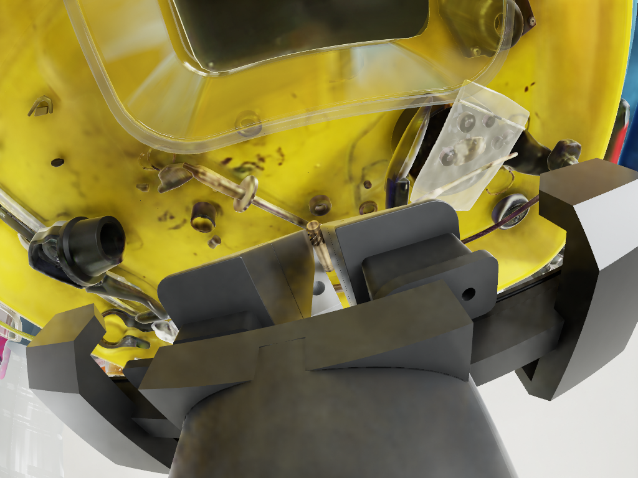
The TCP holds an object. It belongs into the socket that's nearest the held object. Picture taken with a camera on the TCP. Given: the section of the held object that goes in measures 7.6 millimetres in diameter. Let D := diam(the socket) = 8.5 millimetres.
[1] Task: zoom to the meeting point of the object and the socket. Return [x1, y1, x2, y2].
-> [280, 220, 380, 320]
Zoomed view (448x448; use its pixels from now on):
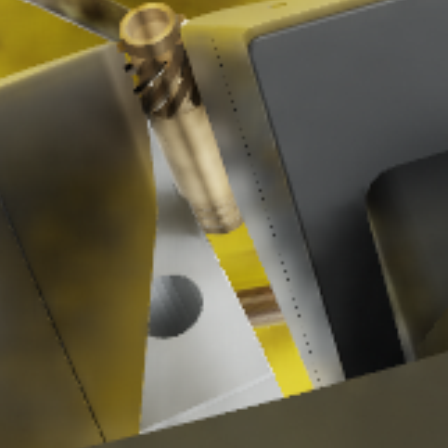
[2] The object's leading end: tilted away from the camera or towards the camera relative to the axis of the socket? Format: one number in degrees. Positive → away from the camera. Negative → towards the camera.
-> -4
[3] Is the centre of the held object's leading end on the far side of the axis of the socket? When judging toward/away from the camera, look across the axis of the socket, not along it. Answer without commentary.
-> Yes
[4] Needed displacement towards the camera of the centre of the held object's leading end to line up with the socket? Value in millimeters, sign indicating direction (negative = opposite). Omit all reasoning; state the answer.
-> 9
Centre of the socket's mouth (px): x=167, y=306
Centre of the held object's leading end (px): x=221, y=212
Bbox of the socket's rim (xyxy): [132, 274, 203, 338]
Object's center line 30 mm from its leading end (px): x=155, y=43
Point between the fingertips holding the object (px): x=173, y=61
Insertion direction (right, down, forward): [0.23, 0.61, 0.75]
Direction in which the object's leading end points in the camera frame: [0.25, 0.65, 0.71]
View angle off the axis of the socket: 32 degrees
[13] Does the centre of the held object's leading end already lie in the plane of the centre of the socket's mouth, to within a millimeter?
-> Yes
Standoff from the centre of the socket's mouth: 1 mm
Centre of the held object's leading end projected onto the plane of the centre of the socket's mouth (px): x=222, y=215
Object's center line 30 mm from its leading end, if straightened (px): x=161, y=54
